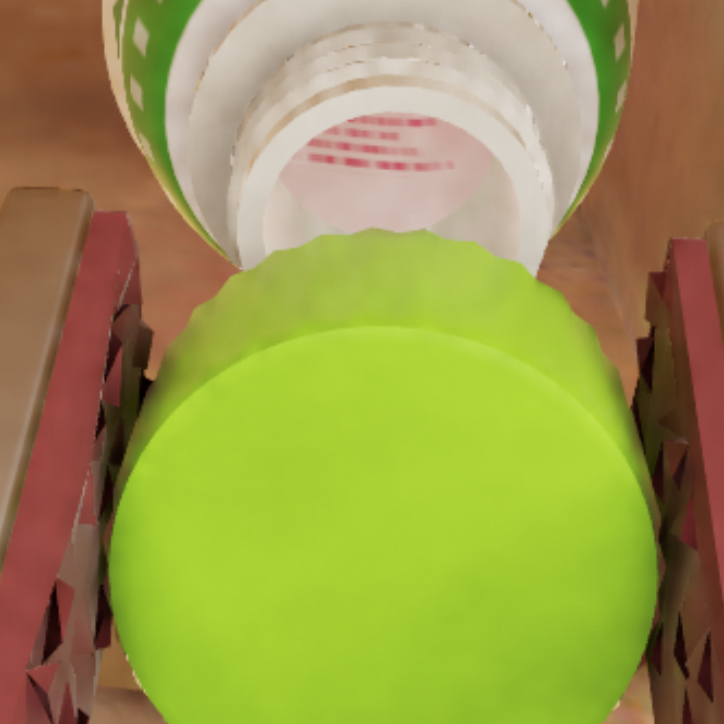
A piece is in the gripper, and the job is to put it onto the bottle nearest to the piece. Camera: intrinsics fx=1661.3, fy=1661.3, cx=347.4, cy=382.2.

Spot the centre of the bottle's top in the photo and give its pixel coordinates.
(392, 232)
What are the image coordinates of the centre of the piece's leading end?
(386, 469)
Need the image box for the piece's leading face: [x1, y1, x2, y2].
[137, 229, 636, 686]
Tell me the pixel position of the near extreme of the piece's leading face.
(367, 227)
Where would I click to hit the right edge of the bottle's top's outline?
(549, 219)
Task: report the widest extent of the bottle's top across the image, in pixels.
313 px
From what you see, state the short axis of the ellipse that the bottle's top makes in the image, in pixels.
275 px
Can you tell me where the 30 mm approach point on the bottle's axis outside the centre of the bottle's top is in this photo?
(412, 446)
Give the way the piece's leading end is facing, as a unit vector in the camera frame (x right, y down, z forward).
[0.04, -0.35, 0.94]
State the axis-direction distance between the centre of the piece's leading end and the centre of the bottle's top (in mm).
32.5 mm
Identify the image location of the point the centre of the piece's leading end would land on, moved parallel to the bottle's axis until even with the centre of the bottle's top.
(369, 232)
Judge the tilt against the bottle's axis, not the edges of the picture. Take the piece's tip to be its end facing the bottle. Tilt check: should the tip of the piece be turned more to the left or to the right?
left
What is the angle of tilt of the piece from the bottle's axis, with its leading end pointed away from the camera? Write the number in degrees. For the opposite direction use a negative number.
12.4
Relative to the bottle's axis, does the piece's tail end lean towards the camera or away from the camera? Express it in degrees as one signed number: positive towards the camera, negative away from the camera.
12.4
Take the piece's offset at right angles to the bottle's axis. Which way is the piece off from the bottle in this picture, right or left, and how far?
Left, 1.8 mm
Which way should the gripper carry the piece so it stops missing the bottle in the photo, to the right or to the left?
It should carry it to the right.
